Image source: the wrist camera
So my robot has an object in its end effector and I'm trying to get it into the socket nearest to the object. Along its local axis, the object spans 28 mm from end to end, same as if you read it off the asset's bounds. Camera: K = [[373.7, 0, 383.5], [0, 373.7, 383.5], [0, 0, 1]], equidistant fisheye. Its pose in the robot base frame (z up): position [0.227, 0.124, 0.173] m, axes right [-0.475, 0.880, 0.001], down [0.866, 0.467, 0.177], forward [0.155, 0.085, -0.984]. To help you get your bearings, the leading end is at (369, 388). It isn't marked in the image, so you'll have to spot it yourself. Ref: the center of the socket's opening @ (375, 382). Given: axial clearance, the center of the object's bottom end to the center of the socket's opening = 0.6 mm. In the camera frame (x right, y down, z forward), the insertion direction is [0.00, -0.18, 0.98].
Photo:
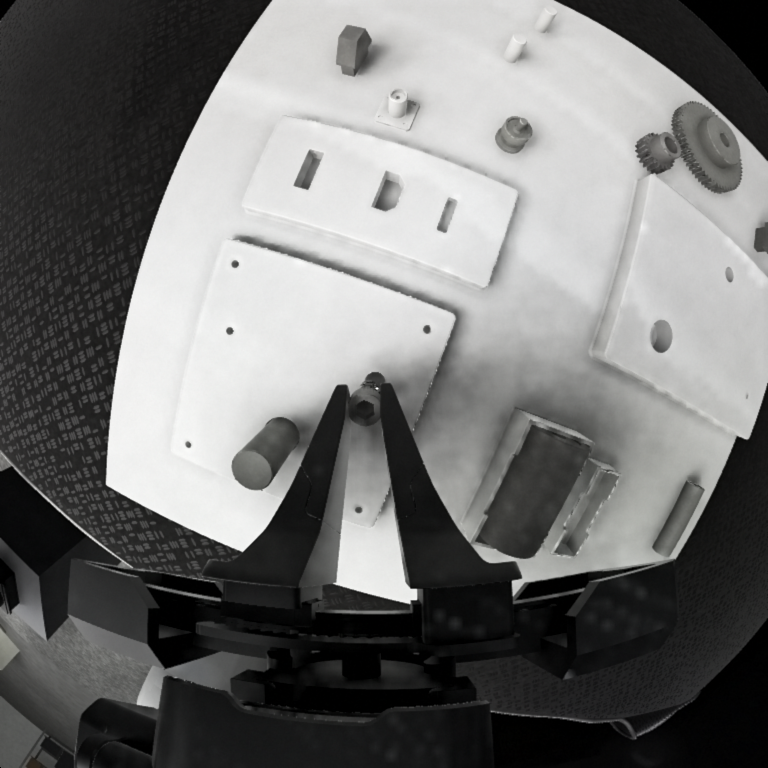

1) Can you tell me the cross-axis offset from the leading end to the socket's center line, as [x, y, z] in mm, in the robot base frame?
[-3.7, 1.0, 0.0]
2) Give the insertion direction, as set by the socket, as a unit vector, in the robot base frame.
[0.00, 0.00, -1.00]
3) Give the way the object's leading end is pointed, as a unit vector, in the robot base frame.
[-0.08, -0.02, -1.00]
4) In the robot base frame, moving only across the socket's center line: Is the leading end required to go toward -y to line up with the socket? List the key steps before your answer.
Move to the right ≈ 2.6 mm, along [-0.47, 0.88, 0.00]
Move toward the bottom of the picture ≈ -2.8 mm, along [0.88, 0.47, 0.00]
y: 2.6 × 0.88 + -2.8 × 0.47 = 1.0 mm
So: No
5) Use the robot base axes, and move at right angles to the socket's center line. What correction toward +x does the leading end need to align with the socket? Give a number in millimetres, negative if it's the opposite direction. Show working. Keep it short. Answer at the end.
Move to the right ≈ 2.6 mm, along [-0.47, 0.88, 0.00]
Move toward the bottom of the picture ≈ -2.8 mm, along [0.88, 0.47, 0.00]
x: 2.6 × -0.47 + -2.8 × 0.88 = -3.7 mm
So: -3.7
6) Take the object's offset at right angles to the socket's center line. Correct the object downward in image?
No
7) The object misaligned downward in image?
Yes
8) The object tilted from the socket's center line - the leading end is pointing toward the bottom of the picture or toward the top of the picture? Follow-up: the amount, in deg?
Up, 5 degrees
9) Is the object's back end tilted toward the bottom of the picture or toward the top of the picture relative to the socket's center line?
Down
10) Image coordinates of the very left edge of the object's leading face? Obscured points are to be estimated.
(359, 388)
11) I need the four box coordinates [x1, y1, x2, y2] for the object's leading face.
[359, 379, 378, 397]
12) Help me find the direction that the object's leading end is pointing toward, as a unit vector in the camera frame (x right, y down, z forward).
[0.02, -0.26, 0.97]
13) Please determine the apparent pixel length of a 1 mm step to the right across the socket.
2.3
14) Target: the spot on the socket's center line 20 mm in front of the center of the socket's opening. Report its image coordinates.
(373, 391)
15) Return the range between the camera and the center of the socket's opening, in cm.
16.1 cm
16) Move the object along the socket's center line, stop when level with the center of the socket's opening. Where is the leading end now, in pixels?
(369, 388)
